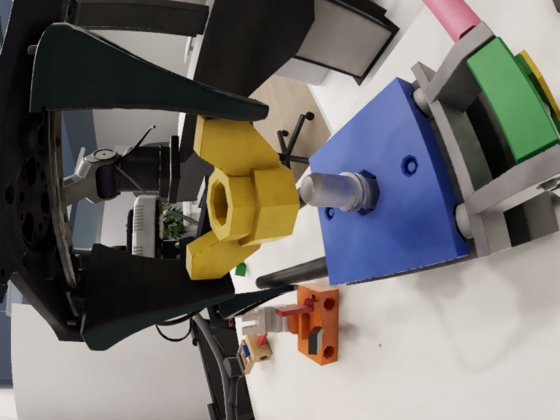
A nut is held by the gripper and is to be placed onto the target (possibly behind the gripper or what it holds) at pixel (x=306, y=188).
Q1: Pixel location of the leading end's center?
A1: [275, 200]
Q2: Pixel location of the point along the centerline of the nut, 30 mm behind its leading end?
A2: [211, 204]
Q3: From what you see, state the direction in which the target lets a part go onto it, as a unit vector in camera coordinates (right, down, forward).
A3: [0.90, 0.02, 0.43]
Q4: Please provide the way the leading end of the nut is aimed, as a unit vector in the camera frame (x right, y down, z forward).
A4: [0.84, -0.07, 0.54]
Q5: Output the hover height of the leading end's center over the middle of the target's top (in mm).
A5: 14 mm
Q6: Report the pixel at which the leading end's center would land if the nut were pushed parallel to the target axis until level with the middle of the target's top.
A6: [303, 201]
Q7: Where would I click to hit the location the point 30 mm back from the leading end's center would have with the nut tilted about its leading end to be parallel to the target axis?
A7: [208, 198]
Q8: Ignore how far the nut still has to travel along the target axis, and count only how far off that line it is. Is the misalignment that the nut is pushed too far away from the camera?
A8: Yes
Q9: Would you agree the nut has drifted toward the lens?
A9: No
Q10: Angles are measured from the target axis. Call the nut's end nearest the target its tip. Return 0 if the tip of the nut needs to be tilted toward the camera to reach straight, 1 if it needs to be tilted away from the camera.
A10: 0
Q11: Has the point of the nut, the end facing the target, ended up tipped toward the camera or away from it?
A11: Away from it
